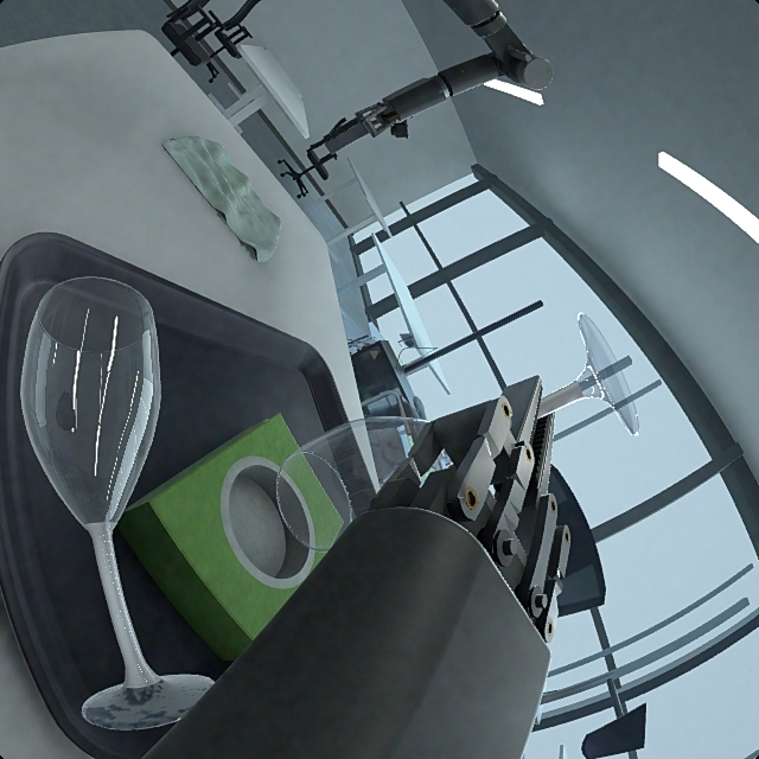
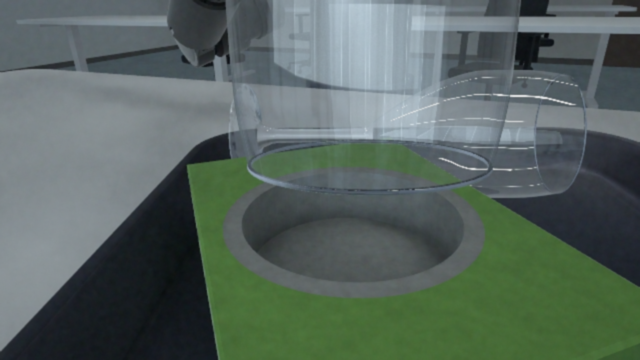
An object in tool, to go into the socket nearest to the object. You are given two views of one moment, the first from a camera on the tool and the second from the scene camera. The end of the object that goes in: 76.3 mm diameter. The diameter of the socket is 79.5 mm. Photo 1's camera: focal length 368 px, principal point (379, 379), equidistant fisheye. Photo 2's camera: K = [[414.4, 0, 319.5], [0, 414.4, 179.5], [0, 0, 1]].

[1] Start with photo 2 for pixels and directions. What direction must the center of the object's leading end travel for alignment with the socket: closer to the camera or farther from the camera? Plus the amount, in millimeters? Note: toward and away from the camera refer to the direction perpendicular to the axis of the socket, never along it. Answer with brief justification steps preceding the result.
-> Photo 2: leading end at (366, 162), socket at (350, 214)
Photo 1: leading end at (316, 500), socket at (273, 520)
Let g be the gap along the axis, d the offset away from photo 2's camera, and s the offset to the right in photo 2
s ≈ 4.7 mm
In photo 2 it looks 15.6 mm out along the axis: 0.88 g + 0.48 d - 0.01 s = 15.6
In photo 1 it looks 32.0 mm out along the axis: 0.78 g - 0.62 d + 0.04 s = 32.0
Solving: g = 27.1 mm, d = -17.2 mm
So: Farther, 17.2 mm

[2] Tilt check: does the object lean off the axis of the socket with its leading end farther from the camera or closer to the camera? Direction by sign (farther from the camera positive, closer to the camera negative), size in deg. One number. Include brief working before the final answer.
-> Leading end at (366, 162)
30 mm back along its center line: (367, 60)
If it were straight, that would be at (369, 61)
The difference has a component of 2.5 px farther from the camera
At about 0.52 px/mm, that's 2.5 / 0.52 = 4.8 mm
Its tail end leans asin(4.8 / 30) = 9° that way, so its leading end points closer to the camera
So: -9

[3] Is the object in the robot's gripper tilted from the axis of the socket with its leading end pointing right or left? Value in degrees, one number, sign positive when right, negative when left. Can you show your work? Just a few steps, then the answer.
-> Leading end at (366, 162)
30 mm back along its center line: (367, 60)
If it were straight, that would be at (369, 61)
The difference has a component of 1.4 px left
At about 3.6 px/mm, that's 1.4 / 3.6 = 0.4 mm
Its tail end leans asin(0.4 / 30) = 1° that way, so its leading end points right
So: 1
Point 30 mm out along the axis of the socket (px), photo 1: (308, 509)
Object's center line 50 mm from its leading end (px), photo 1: (376, 478)
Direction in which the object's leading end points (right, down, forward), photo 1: [-0.81, 0.44, 0.40]
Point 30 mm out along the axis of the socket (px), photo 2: (352, 136)
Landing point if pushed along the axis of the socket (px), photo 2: (363, 239)
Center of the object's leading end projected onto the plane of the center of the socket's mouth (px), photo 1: (285, 511)
